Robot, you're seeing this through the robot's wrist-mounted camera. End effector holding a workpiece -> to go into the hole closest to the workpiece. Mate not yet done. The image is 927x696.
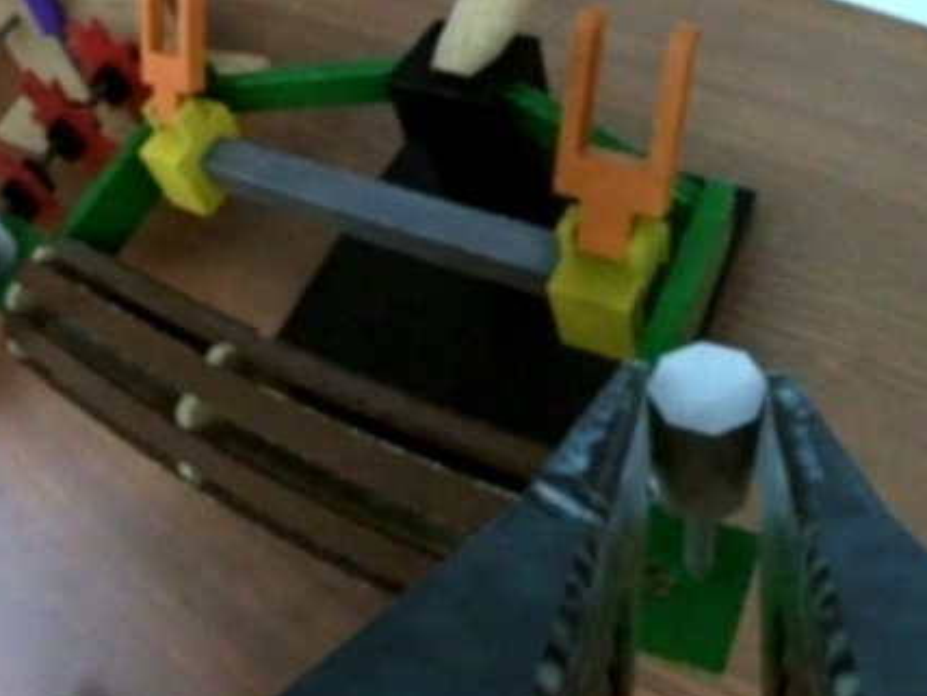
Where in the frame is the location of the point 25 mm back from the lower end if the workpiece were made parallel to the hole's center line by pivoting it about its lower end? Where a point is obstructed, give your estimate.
(698, 542)

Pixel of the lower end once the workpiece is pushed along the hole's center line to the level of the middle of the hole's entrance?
(697, 578)

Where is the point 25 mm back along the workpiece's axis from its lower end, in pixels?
(701, 506)

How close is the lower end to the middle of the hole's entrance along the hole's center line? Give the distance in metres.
Can't tell exactly when looking along the axis: about 0.0000 to 0.0070 m. A look from the side would settle it.

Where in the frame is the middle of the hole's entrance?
(659, 578)

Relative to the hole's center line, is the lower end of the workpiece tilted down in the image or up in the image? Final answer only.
down

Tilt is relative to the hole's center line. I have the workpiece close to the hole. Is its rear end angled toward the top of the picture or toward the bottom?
Top
